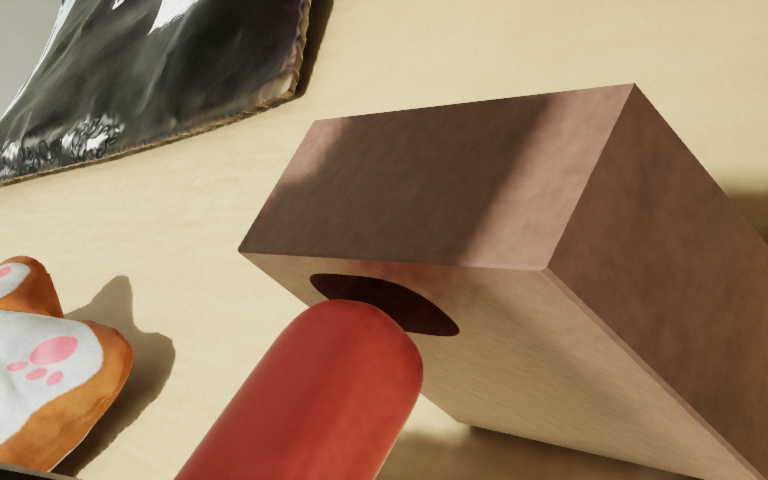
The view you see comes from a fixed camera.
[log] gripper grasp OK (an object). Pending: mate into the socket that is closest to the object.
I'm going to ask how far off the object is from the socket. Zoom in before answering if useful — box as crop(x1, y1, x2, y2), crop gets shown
crop(170, 130, 520, 480)
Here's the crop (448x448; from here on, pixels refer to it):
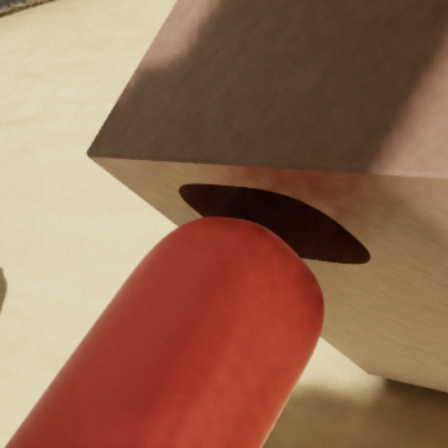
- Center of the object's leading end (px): (267, 238)
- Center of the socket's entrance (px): (270, 223)
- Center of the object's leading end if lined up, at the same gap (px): (262, 240)
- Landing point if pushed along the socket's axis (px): (275, 222)
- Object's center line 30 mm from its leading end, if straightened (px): (172, 416)
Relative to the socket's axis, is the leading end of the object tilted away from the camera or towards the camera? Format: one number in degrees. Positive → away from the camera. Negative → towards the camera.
2
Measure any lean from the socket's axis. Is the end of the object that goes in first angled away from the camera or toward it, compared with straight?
away
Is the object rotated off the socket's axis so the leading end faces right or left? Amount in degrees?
Right, 5°
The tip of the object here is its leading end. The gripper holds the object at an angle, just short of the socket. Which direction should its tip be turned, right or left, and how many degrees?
Left, 5 degrees
